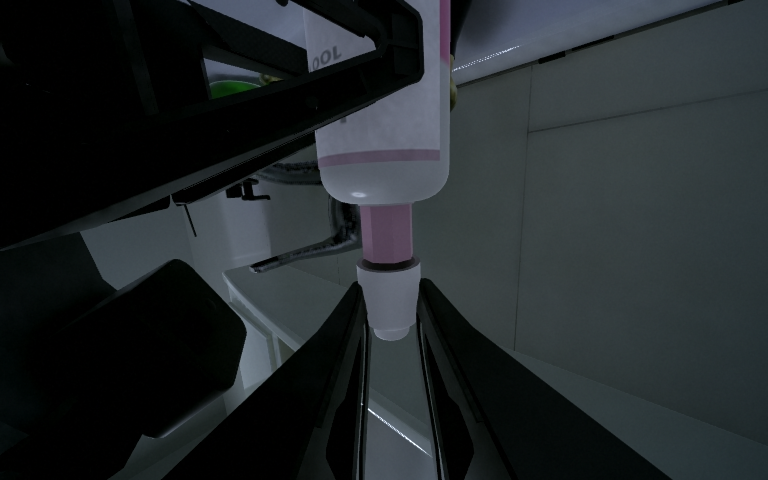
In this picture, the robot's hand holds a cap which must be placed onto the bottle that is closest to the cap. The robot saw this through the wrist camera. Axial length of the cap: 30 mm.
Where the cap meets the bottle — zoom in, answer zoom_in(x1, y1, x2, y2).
zoom_in(320, 210, 440, 330)
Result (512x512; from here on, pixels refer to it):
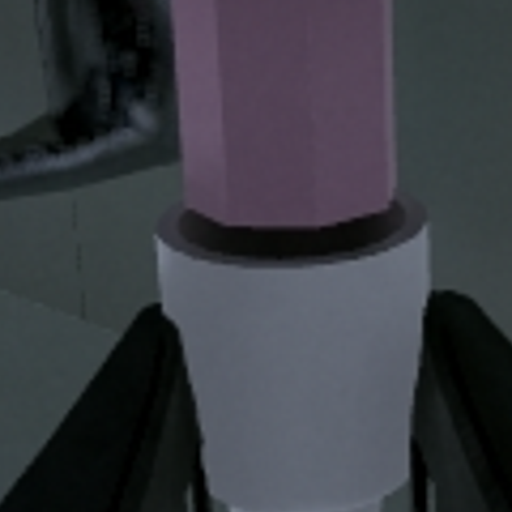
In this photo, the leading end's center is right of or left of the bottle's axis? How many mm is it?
0.3 mm left
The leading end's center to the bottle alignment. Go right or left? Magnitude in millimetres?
0.3 mm right
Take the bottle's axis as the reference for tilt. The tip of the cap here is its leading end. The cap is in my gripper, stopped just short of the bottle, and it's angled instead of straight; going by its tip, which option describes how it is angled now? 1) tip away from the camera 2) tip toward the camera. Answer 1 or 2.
2
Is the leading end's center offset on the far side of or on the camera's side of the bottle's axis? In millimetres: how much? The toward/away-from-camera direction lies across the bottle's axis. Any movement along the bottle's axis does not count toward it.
0.0 mm
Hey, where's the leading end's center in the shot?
(291, 217)
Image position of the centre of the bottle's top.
(293, 197)
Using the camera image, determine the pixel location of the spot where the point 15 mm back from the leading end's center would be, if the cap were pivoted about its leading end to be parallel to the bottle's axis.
(299, 376)
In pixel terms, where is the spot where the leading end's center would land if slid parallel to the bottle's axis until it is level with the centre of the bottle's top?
(290, 197)
